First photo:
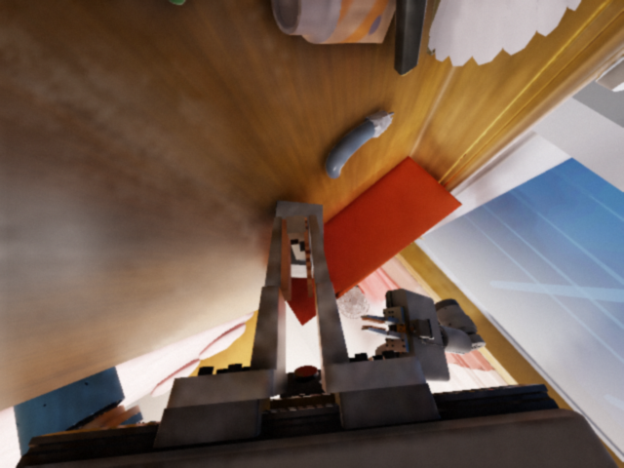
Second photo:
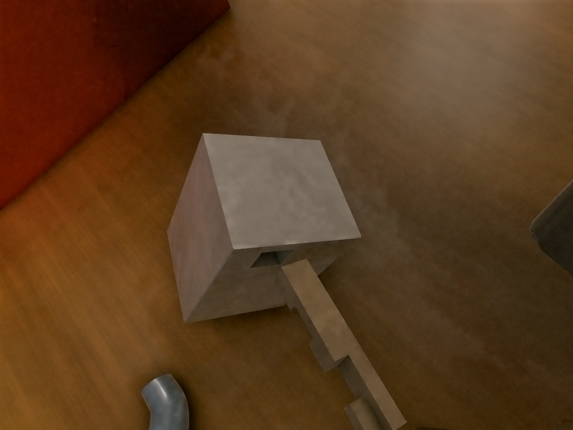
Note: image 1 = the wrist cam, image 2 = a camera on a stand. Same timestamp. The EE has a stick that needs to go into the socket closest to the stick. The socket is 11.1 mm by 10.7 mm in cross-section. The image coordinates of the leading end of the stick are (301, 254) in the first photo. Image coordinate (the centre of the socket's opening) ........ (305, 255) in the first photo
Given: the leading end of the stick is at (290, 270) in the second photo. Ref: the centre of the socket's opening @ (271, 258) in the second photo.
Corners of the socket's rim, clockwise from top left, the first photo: (299, 248), (312, 249), (312, 261), (299, 260)
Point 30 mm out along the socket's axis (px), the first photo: (310, 241)
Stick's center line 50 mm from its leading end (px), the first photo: (298, 237)
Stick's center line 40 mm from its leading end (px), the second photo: (361, 392)
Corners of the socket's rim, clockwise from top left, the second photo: (261, 252), (293, 249), (280, 264), (249, 267)
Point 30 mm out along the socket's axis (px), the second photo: (300, 354)
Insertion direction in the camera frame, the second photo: [-0.29, -0.85, 0.44]
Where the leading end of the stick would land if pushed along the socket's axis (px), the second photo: (285, 255)
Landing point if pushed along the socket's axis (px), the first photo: (300, 256)

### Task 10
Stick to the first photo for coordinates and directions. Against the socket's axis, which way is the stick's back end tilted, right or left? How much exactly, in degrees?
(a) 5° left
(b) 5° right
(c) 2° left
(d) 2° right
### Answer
a

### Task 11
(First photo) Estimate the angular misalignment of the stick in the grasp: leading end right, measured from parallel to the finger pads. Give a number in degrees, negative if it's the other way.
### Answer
0

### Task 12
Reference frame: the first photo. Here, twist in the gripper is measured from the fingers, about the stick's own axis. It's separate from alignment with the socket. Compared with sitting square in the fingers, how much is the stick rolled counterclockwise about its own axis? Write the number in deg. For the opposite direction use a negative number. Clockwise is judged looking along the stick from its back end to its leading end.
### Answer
+1

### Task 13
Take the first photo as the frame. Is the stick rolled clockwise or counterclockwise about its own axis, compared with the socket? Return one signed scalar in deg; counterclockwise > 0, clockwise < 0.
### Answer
+7

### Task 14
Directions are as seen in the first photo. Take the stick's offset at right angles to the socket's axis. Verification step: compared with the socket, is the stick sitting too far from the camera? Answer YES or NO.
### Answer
NO

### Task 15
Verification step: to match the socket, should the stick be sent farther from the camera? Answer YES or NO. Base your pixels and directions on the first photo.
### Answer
YES

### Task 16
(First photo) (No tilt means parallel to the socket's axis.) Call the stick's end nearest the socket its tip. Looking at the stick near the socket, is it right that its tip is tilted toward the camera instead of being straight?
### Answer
No

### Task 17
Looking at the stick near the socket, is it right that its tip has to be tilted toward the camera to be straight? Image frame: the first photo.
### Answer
Yes
